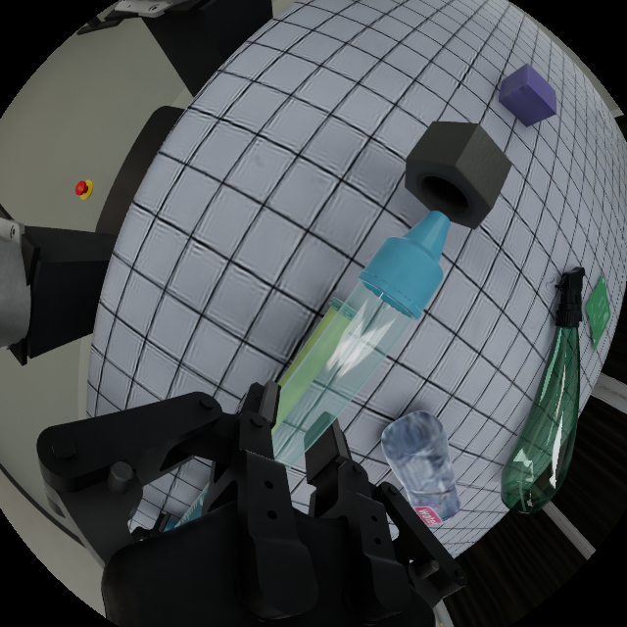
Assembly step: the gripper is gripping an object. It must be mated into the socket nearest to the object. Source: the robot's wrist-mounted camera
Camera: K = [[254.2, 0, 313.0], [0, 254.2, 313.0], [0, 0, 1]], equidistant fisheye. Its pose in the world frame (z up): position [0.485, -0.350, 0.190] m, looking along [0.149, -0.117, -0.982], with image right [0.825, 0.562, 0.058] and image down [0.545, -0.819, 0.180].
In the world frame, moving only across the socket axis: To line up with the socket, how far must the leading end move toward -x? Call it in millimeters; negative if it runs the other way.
2.3

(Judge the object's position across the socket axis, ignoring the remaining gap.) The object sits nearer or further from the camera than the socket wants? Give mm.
Nearer, 4.5 mm.

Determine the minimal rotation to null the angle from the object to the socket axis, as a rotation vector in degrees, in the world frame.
[0, 0, 1]

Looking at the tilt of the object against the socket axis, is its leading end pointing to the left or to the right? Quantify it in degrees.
right, 1°

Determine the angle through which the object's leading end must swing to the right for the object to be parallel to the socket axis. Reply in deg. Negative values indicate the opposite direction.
-1

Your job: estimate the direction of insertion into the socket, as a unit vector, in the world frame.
[0.00, 1.00, 0.00]

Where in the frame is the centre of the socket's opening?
(444, 195)

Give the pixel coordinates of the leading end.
(440, 217)

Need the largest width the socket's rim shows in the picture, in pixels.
54 px

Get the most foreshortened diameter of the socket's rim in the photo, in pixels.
27 px

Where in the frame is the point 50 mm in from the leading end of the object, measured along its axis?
(384, 303)

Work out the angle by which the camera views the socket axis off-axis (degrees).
58°

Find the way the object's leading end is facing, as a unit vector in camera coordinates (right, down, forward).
[0.57, -0.81, -0.12]

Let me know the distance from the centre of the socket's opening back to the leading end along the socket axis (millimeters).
14.4 mm

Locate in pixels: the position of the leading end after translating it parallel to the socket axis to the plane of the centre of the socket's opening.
(453, 196)

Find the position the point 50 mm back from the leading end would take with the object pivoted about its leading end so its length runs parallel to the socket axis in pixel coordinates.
(385, 304)

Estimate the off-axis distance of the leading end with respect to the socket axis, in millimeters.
6.1 mm
